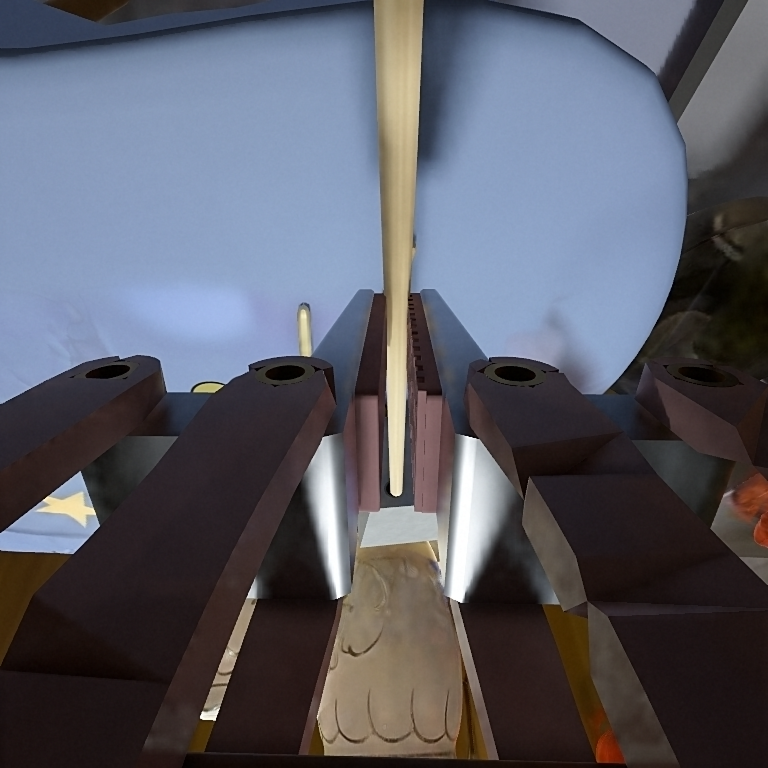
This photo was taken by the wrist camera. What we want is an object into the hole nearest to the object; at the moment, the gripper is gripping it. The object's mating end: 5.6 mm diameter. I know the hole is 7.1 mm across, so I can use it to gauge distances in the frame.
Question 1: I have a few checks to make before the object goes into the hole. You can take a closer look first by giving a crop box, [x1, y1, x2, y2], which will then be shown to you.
[350, 440, 450, 540]
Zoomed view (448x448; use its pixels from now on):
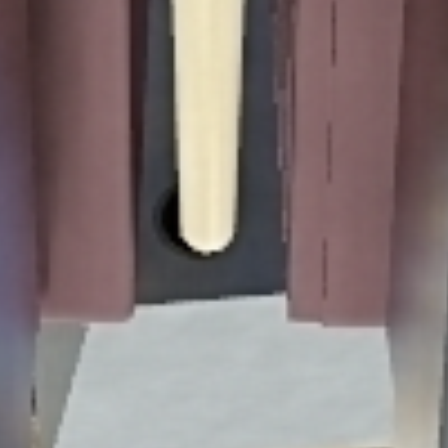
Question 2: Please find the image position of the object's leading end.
[207, 229]
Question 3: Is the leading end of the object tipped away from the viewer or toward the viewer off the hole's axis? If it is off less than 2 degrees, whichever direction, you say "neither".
Away
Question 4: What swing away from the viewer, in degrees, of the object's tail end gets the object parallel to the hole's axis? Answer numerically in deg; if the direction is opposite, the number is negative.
6
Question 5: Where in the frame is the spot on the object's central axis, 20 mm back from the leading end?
[207, 142]
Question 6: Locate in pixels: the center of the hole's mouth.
[194, 219]
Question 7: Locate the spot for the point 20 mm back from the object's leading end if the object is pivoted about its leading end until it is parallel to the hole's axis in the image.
[242, 132]
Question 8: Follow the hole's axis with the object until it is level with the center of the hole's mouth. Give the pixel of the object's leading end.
[191, 273]
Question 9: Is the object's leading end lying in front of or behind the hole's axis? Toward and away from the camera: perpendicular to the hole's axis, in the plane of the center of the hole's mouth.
In front
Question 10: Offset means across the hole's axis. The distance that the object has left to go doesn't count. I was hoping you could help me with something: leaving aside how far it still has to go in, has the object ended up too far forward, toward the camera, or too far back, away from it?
forward
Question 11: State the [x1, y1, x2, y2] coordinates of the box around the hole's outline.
[160, 188, 227, 251]
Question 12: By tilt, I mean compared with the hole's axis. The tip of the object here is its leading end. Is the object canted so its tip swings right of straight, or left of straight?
Right
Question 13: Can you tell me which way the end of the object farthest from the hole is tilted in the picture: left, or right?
Left
